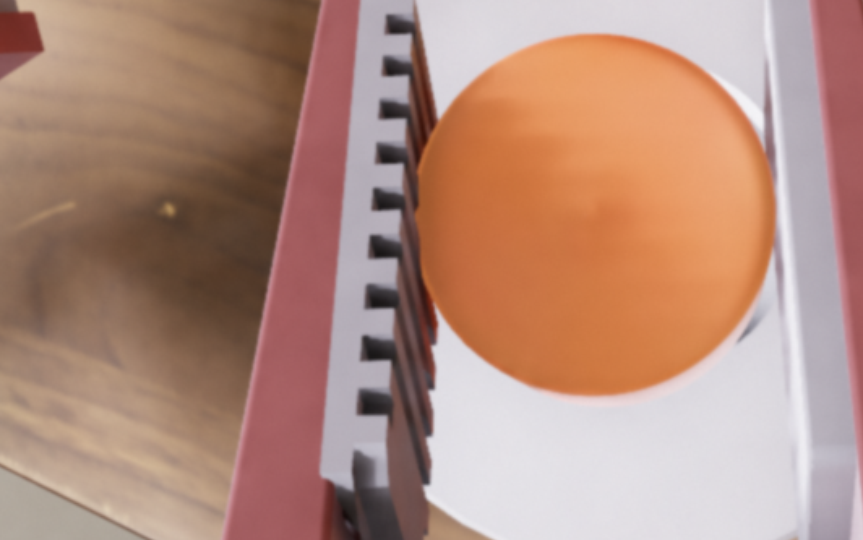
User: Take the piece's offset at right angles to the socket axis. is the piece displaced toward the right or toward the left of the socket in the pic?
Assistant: toward the left
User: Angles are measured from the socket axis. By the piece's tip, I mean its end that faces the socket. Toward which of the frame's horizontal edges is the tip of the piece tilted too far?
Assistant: Toward the bottom edge
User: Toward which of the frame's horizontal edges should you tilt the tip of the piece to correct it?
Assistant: Toward the top edge
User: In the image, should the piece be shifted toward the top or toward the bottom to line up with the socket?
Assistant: Toward the top
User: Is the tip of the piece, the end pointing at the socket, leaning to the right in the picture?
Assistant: No
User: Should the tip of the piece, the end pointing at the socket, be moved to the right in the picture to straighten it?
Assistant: Yes
